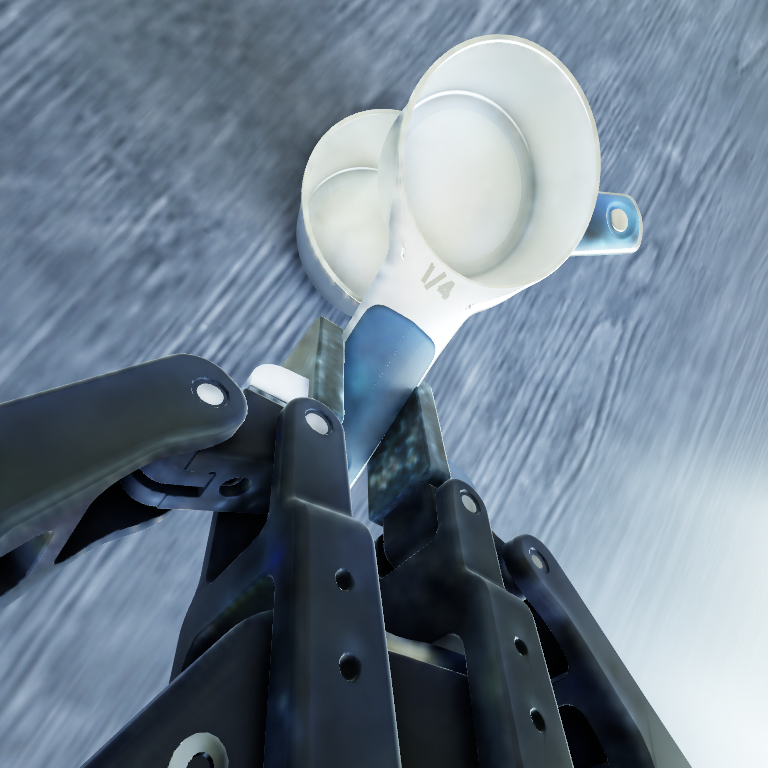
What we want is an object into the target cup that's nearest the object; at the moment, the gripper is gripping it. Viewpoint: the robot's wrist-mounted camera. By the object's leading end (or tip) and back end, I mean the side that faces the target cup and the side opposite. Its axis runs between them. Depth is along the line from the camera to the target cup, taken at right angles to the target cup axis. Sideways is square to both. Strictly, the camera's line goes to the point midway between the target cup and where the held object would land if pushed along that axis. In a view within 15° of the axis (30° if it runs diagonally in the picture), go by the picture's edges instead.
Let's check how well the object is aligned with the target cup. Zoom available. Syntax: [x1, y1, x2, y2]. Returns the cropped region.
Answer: [180, 0, 610, 430]
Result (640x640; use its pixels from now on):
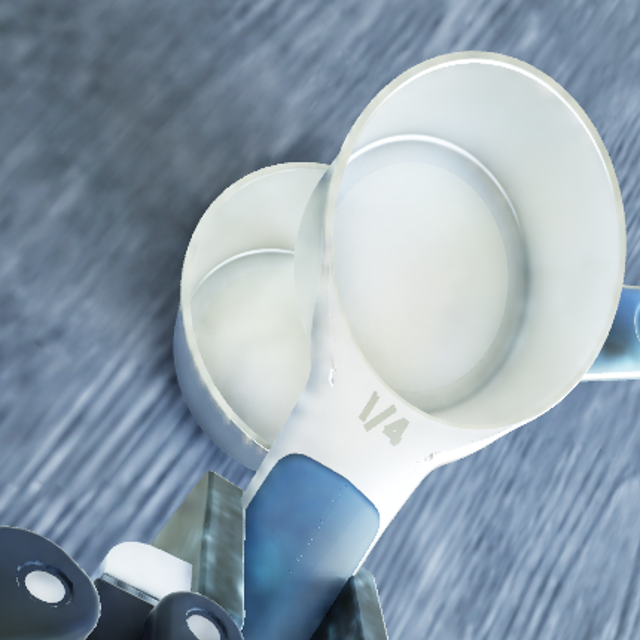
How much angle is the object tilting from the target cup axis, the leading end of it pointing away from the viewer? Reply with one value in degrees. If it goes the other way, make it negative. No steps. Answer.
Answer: 11
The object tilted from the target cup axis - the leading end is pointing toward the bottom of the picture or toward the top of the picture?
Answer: up
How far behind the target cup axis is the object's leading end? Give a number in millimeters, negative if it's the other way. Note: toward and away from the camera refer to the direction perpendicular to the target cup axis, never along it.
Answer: 14.9
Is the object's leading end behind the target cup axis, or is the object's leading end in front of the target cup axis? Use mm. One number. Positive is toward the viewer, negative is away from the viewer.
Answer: -14.9
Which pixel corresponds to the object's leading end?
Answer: [416, 281]
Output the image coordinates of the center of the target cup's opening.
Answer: [338, 319]
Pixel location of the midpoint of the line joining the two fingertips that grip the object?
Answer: [263, 560]
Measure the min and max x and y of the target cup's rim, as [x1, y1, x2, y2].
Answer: [190, 169, 463, 467]
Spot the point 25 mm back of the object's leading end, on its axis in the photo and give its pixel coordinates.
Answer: [488, 254]
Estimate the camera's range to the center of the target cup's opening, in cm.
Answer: 15.0 cm
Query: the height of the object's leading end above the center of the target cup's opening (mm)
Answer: 8.2 mm
